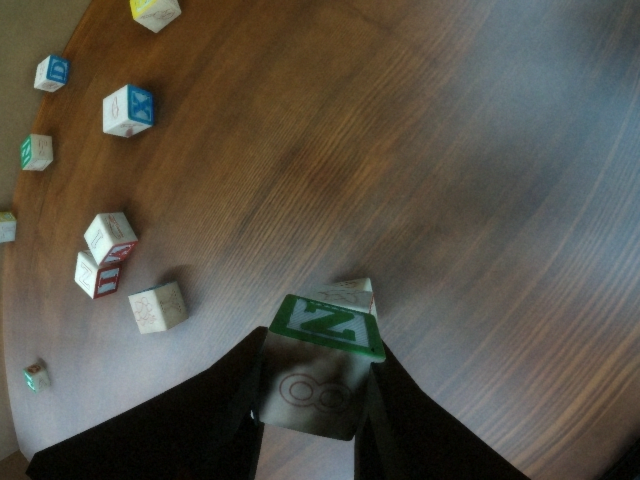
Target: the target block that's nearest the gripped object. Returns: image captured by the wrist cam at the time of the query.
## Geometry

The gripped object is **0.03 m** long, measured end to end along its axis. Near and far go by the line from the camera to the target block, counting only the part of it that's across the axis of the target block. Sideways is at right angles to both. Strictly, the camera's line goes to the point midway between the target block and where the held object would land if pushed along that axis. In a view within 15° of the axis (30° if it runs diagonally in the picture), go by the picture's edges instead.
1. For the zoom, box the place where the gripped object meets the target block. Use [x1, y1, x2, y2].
[200, 200, 430, 430]
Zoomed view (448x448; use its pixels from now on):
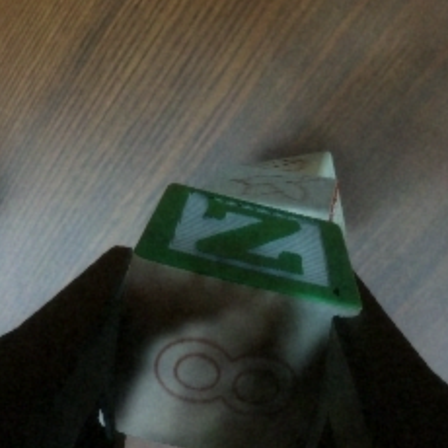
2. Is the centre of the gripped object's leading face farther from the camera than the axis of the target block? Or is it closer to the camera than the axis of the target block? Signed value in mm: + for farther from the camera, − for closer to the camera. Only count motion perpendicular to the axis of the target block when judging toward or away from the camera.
-10.2
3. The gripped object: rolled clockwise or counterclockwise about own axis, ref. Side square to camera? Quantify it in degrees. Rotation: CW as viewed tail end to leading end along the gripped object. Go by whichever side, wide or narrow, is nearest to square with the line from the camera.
clockwise, 7°
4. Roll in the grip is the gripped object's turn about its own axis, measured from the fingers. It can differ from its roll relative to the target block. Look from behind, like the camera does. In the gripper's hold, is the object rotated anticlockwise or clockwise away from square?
It's rotated clockwise by 9 degrees.
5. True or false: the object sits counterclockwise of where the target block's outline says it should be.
False.
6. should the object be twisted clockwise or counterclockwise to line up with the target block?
counterclockwise
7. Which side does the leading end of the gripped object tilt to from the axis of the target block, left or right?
left
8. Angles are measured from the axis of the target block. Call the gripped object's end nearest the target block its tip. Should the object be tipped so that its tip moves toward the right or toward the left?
Its tip should move toward the right.
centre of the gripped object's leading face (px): (234, 278)
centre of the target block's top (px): (257, 262)
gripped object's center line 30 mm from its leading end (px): (221, 375)
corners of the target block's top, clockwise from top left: (197, 192), (332, 212), (314, 328), (188, 305)
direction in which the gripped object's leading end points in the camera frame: [0.06, -0.14, 0.99]
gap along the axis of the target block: 31.6 mm
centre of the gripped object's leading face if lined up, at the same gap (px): (225, 327)
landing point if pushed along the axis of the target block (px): (265, 220)
